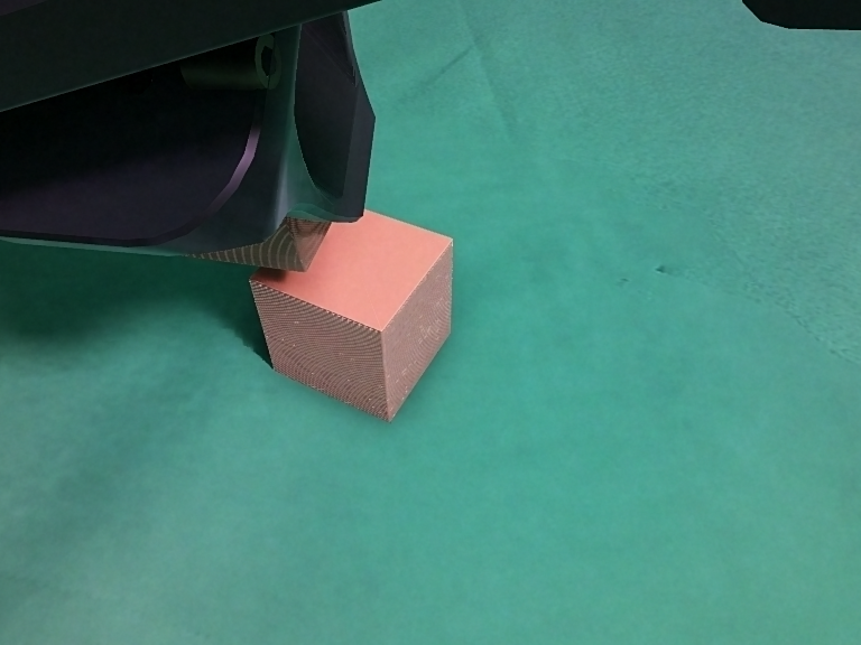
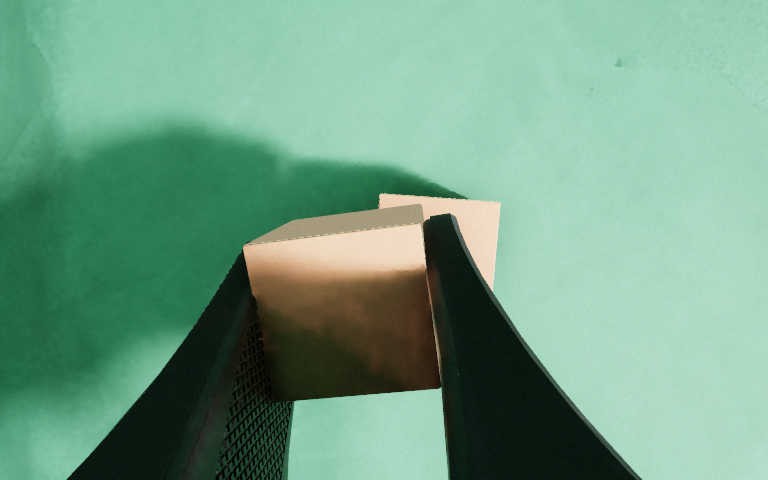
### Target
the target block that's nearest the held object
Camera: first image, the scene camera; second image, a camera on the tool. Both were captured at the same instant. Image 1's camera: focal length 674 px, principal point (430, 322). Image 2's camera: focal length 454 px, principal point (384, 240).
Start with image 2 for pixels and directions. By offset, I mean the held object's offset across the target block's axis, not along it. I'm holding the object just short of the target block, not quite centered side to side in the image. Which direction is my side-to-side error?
Leftward.
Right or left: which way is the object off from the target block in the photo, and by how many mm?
Left, 17.4 mm
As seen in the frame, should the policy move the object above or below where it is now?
Above
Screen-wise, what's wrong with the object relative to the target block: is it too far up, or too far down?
It's too far down on the screen.
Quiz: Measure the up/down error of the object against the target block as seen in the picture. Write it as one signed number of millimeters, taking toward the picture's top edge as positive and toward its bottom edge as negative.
-3.1 mm
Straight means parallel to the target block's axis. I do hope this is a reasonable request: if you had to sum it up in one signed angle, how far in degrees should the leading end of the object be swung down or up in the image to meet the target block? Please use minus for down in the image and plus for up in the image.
-6.2°
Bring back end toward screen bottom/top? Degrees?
Toward screen top, 6.2°
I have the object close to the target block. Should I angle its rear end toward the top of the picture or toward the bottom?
Top
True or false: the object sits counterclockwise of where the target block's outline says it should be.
True.
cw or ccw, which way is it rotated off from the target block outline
ccw
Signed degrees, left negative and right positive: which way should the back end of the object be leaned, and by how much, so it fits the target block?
+4.3°
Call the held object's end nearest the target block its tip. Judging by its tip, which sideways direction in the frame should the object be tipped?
Left
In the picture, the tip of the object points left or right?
right
